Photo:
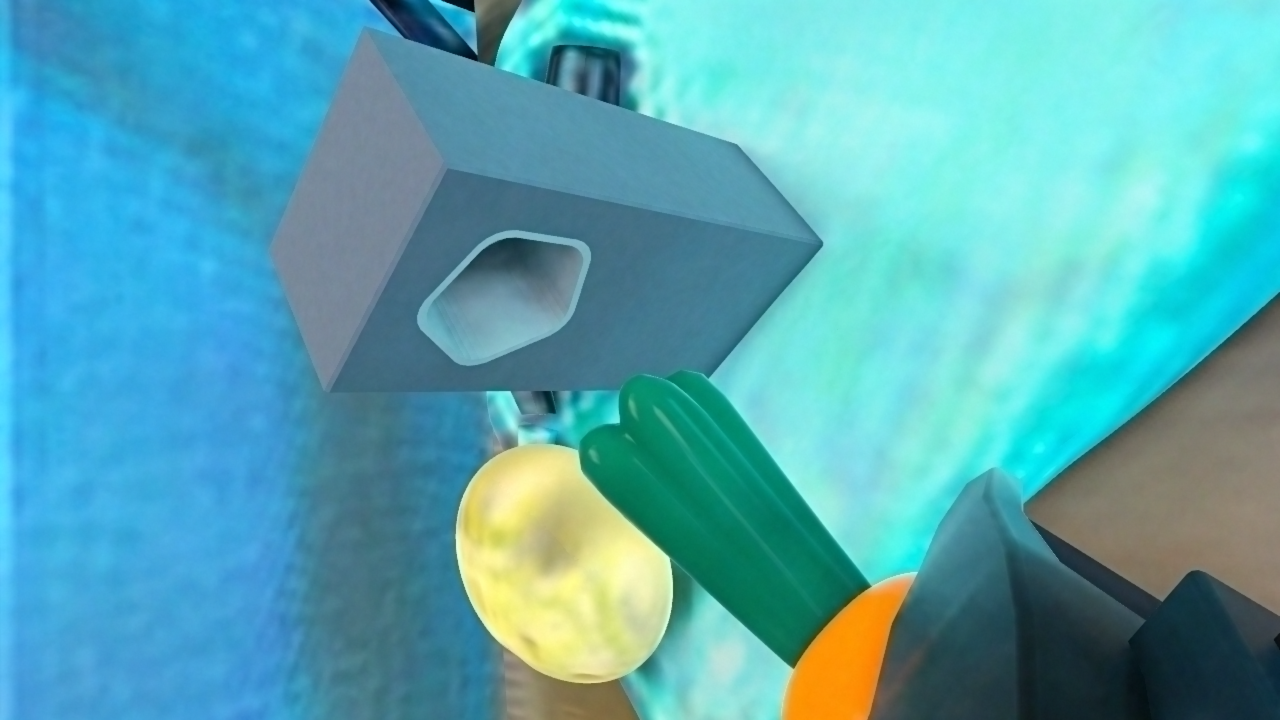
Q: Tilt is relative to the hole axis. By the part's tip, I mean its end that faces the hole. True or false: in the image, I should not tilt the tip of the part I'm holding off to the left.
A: True

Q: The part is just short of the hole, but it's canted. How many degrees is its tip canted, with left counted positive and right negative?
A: +12°

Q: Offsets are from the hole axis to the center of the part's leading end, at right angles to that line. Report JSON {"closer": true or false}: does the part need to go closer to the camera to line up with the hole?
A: {"closer": false}

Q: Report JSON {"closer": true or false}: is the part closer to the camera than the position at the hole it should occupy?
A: {"closer": true}

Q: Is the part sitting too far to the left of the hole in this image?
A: No

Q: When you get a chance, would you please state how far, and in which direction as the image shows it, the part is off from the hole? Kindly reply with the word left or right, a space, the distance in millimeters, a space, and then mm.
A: right 5 mm

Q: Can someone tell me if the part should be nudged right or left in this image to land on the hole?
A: It should be nudged left.

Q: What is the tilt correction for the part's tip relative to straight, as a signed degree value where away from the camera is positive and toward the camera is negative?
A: -2°
